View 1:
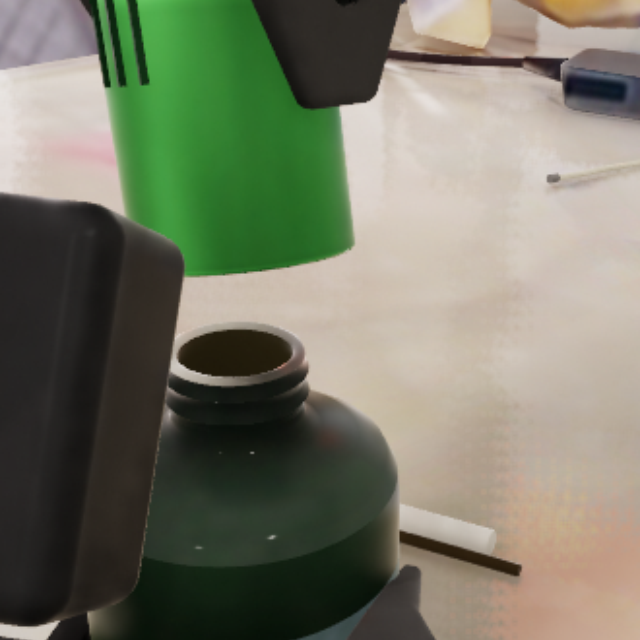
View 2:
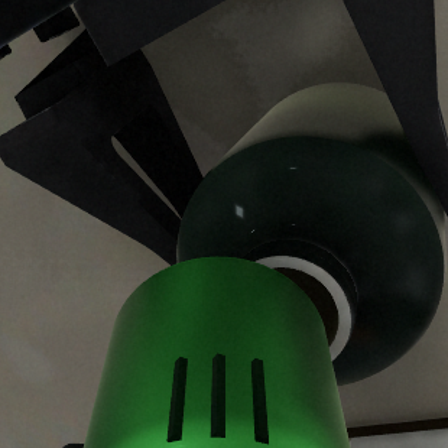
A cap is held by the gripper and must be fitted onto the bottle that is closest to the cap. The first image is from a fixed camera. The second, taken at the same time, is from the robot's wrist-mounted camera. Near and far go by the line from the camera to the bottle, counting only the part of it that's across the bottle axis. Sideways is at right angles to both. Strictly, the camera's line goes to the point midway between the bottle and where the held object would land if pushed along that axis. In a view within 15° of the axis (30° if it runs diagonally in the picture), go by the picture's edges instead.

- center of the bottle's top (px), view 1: (235, 348)
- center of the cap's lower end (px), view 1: (246, 256)
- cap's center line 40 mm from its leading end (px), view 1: (212, 9)
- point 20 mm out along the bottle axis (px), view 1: (230, 246)
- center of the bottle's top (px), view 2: (284, 319)
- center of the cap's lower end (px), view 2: (218, 352)
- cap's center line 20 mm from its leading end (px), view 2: (217, 429)
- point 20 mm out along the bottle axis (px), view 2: (264, 370)
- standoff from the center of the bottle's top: 2.1 cm
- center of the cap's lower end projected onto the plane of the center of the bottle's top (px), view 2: (246, 300)
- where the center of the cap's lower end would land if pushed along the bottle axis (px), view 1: (251, 367)
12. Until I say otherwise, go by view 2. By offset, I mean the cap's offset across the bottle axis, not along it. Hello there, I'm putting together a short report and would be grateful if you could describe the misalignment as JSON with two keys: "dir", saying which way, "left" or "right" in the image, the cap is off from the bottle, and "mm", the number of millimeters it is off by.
{"dir": "left", "mm": 8}
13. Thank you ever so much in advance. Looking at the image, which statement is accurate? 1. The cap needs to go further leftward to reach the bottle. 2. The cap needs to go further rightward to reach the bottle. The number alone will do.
2
